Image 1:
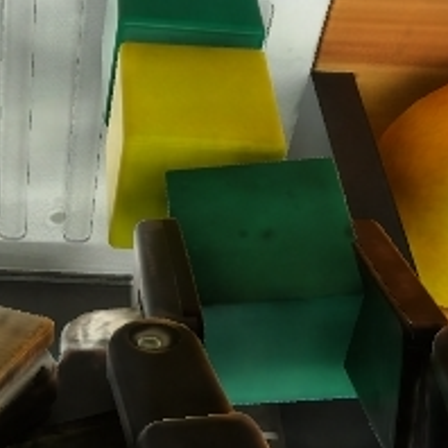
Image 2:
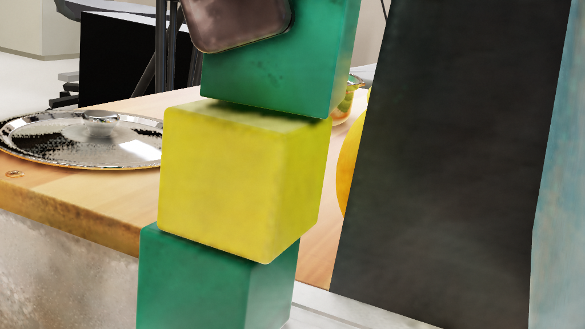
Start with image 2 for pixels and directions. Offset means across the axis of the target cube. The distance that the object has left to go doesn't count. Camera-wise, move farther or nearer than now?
Nearer
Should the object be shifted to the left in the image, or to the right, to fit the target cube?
It should be shifted to the left.
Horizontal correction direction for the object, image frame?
left
